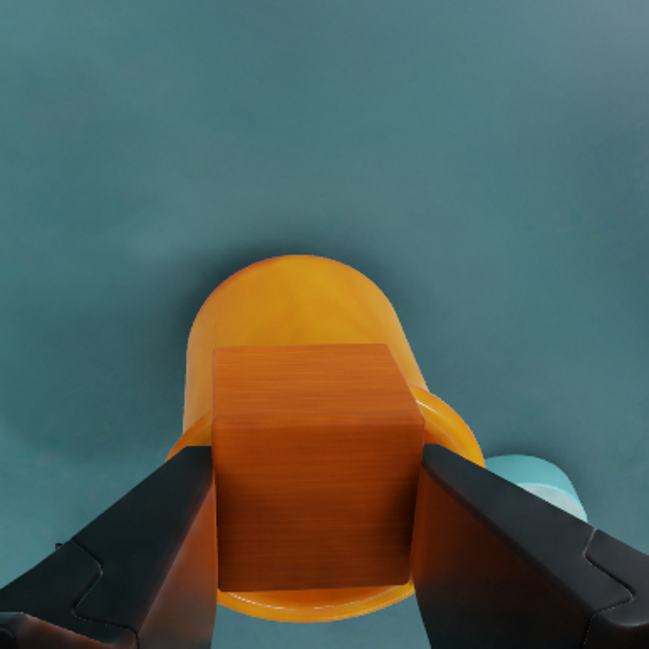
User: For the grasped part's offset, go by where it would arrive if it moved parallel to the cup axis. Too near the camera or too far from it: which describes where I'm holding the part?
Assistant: Too near the camera.
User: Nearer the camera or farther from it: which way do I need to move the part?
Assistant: Farther from it.
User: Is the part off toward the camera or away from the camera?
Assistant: toward the camera
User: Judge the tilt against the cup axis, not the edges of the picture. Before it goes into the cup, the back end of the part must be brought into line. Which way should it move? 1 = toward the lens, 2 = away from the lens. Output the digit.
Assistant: 2
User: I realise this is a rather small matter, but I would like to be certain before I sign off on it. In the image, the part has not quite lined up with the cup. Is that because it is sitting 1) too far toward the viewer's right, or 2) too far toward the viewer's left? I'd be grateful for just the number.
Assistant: 2
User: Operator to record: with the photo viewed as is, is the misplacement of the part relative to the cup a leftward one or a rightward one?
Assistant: Leftward
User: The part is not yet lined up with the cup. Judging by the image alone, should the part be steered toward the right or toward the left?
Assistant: Toward the right
